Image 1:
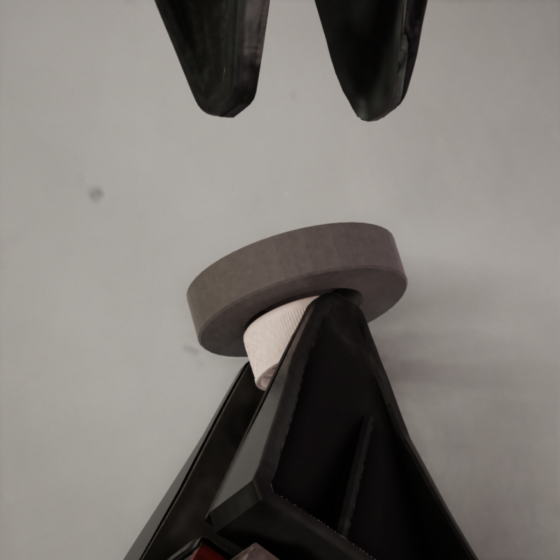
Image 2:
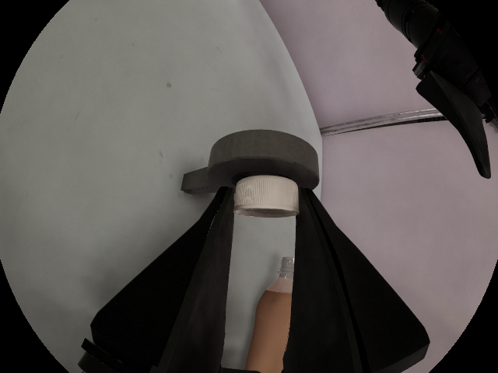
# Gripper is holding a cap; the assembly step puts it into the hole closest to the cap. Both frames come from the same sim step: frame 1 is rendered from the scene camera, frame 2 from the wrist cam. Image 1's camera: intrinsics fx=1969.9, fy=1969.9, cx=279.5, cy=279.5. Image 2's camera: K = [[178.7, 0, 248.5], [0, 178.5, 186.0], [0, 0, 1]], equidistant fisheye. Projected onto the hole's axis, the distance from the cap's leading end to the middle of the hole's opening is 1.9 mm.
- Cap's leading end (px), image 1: [295, 318]
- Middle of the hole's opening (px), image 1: [303, 314]
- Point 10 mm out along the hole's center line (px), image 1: [314, 349]
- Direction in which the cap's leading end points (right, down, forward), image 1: [-0.30, -0.89, 0.34]
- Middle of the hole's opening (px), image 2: [262, 183]
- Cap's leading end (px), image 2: [267, 184]
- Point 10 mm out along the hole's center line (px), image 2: [261, 203]
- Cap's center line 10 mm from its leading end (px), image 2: [266, 205]
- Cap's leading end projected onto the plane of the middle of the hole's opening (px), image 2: [267, 181]
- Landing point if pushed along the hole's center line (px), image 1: [293, 311]
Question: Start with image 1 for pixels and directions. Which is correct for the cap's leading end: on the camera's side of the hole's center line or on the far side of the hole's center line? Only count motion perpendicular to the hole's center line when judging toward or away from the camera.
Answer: Camera's side
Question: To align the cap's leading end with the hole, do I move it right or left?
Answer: Right
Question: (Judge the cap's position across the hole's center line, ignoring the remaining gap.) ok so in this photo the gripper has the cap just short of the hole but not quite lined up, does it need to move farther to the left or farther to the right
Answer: farther to the right
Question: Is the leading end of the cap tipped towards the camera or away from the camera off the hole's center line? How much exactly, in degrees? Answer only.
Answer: Away, 0.3 degrees
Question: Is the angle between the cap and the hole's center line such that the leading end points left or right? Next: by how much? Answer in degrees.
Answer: Left, 2.4 degrees
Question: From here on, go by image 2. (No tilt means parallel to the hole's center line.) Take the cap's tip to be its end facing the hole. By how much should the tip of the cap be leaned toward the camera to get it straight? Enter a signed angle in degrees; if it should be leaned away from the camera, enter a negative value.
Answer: -1.7°
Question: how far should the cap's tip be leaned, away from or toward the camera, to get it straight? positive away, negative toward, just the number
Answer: +1.7°
